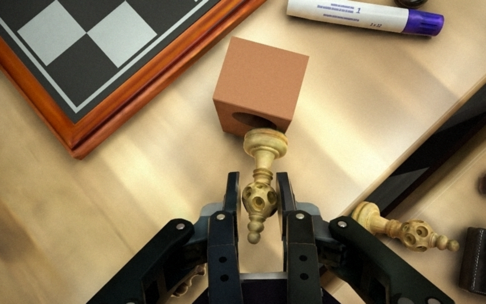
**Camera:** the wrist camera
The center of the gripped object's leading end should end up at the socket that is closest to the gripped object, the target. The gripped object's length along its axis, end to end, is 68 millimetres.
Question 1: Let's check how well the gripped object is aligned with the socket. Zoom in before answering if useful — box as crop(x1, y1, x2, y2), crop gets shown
crop(170, 80, 370, 280)
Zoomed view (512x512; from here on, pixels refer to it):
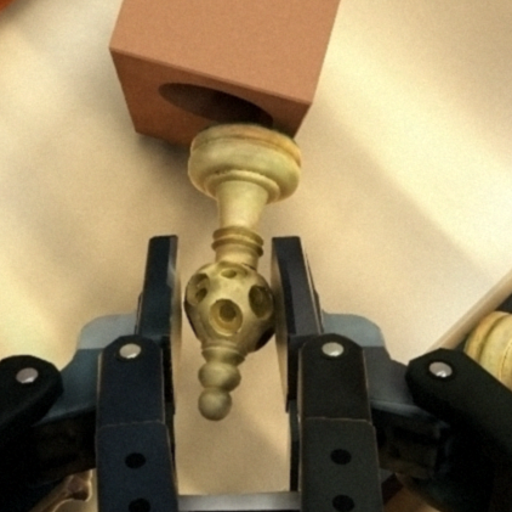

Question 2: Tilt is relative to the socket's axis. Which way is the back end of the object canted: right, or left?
It's canted right.

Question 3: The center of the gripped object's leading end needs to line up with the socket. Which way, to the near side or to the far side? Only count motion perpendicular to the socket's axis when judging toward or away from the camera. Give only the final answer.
near side

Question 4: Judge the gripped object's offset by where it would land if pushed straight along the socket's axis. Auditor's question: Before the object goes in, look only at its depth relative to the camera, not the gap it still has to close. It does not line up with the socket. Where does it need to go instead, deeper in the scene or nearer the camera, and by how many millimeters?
Nearer the camera, 11.8 mm

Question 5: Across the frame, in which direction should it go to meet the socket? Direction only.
left

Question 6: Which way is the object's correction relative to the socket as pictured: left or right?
Left

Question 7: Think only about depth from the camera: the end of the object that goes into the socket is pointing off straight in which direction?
Away from the camera

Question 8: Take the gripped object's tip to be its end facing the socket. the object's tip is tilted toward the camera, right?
no
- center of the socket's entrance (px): x=214, y=106
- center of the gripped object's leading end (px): x=246, y=148
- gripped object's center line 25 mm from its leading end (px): x=235, y=240
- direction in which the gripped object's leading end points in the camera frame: [0.13, -0.89, 0.43]
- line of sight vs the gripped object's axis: 62°
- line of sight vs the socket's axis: 76°
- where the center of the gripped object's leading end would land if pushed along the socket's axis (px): x=252, y=128
